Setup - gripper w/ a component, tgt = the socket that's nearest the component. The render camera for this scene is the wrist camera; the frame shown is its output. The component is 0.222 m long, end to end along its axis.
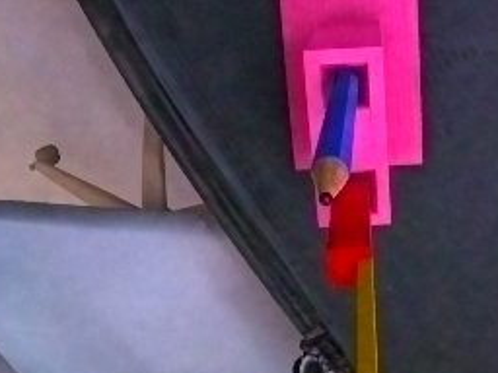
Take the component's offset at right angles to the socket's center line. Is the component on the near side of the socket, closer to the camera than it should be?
Yes

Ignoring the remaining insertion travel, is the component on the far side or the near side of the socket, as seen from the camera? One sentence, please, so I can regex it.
It is on the near side.

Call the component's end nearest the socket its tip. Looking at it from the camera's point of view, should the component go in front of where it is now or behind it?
behind
